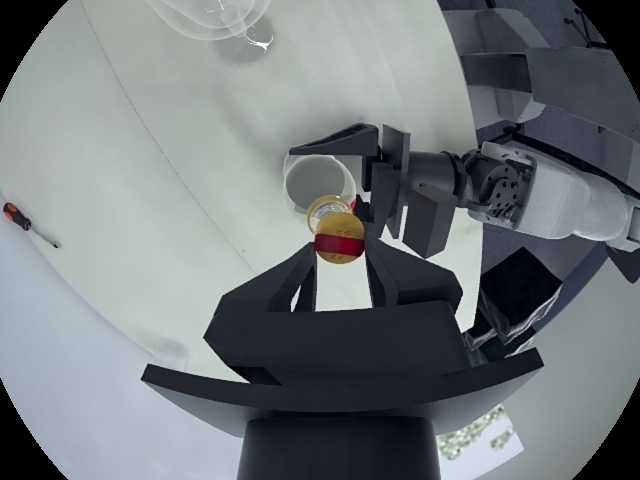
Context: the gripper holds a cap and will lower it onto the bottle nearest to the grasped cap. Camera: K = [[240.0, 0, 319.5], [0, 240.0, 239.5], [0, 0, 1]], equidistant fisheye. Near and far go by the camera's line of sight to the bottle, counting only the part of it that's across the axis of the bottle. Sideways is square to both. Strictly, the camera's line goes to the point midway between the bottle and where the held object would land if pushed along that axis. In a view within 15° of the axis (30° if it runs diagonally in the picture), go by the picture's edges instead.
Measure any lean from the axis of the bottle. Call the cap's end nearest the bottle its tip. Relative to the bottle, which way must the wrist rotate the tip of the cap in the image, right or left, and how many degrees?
Left, 12.3 degrees
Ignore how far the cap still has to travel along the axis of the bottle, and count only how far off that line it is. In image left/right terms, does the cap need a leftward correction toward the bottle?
Yes
